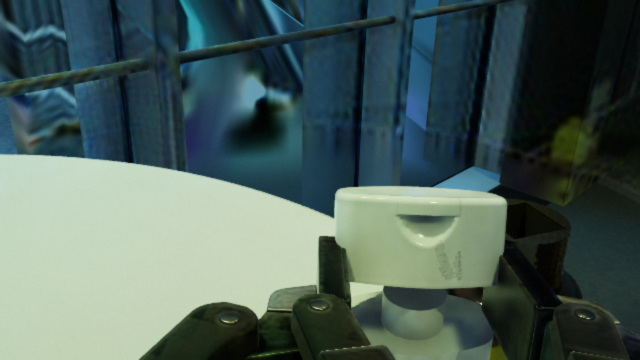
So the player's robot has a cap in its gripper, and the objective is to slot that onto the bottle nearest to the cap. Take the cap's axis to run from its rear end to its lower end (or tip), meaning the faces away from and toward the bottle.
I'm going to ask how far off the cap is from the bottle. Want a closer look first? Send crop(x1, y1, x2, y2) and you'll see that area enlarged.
crop(330, 120, 570, 360)
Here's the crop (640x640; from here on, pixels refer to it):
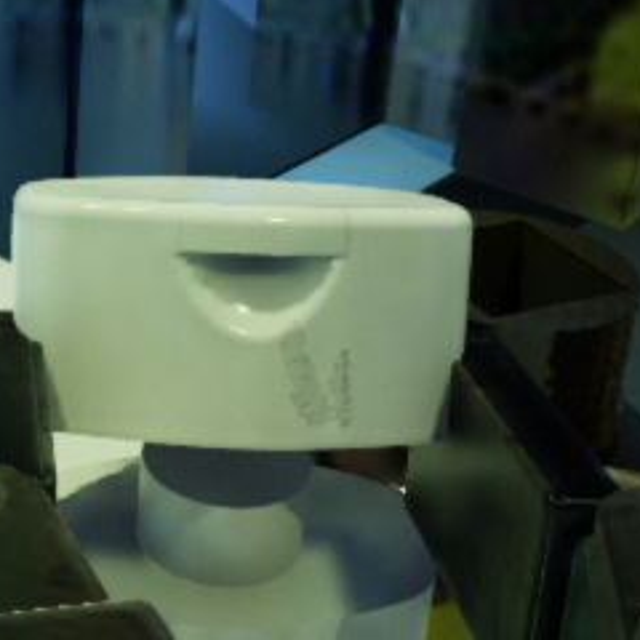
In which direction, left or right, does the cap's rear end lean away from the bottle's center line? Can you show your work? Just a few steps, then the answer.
Lower end at (228, 411)
20 mm back along its center line: (236, 224)
If it were straight, that would be at (243, 243)
The difference has a component of 8.5 px left
At about 9.92 px/mm, that's 8.5 / 9.92 = 0.9 mm
Its rear end leans asin(0.9 / 20) = 3° that way, so its lower end points right
Final answer: Left
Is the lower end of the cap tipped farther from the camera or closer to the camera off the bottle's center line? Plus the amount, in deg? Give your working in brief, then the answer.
If it were straight, the cap would be seen about 57° from end-on
It's seen about 76° from end-on
Its rear end leans 76 - 57 = 19° farther from the camera, so its lower end points closer to the camera
Final answer: 19° closer
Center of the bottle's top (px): (225, 454)
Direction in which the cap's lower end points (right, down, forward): [-0.03, 1.00, 0.09]
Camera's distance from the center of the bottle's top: 17.3 cm
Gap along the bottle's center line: 5.6 mm
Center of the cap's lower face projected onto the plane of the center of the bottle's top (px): (224, 456)
